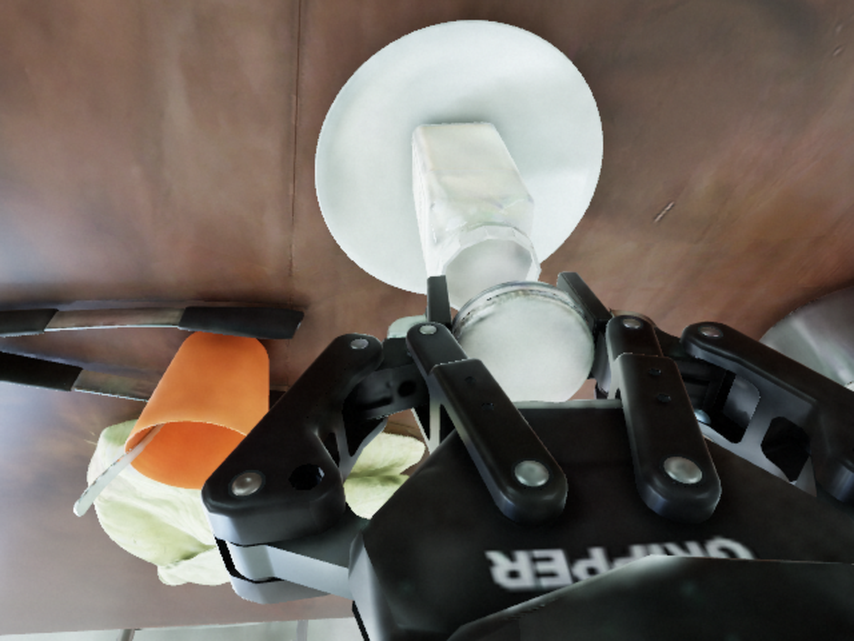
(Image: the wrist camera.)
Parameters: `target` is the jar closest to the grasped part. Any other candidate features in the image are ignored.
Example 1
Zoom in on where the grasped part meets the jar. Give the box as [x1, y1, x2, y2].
[360, 160, 620, 420]
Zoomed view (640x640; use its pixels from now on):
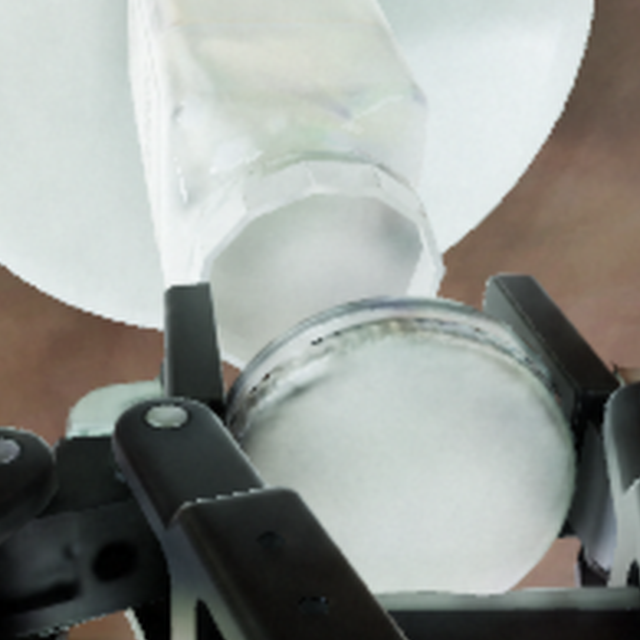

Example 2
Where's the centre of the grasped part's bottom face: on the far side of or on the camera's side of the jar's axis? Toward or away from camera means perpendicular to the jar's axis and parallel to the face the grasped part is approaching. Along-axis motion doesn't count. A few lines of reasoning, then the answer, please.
Leading end at (384, 453), jar at (318, 291)
Gap along the axis ≈ 37.4 mm
Pushed straight on, it lands at (324, 273)
Its miss has a component of 15.1 px towards the camera
Scale that way ≈ 5.05 px/mm
Offset = 15.1 / 5.05 = 3.0 mm
Final answer: Camera's side

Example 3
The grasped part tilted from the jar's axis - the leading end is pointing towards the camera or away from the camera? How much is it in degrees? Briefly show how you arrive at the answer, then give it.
If it were straight, the grasped part would be seen about 49° from end-on
It's seen about 34° from end-on
Its tail end leans 49 - 34 = 15° towards the camera, so its leading end points away from the camera
Final answer: 15° away

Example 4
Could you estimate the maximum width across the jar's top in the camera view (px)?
254

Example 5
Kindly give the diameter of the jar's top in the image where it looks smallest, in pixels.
190

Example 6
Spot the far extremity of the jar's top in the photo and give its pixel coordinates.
(346, 375)

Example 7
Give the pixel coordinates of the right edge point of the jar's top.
(441, 250)

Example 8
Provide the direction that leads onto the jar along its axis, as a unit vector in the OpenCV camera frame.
[-0.10, -0.69, 0.72]

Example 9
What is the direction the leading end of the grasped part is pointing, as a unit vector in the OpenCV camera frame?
[-0.01, -0.48, 0.88]

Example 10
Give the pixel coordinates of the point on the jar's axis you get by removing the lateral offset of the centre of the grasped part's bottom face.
(376, 471)

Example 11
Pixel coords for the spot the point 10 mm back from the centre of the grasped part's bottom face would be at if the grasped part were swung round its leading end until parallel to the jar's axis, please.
(404, 513)
